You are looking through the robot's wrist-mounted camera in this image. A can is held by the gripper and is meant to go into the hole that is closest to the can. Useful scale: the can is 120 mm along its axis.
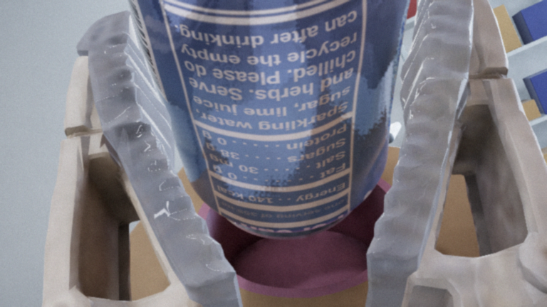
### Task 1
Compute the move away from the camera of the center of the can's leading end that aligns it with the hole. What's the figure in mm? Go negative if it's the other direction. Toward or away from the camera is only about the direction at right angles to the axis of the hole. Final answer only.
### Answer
-0.1
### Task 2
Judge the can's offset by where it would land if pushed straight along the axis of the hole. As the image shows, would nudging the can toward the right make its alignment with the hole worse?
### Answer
No
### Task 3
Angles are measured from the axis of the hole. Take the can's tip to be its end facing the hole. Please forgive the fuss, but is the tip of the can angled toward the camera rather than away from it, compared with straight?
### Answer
No
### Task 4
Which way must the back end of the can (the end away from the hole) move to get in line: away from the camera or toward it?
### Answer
Away from the camera
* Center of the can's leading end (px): [286, 168]
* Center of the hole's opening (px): [299, 217]
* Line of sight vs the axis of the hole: 48.9°
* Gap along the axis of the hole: 21.8 mm
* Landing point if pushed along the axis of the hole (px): [291, 217]
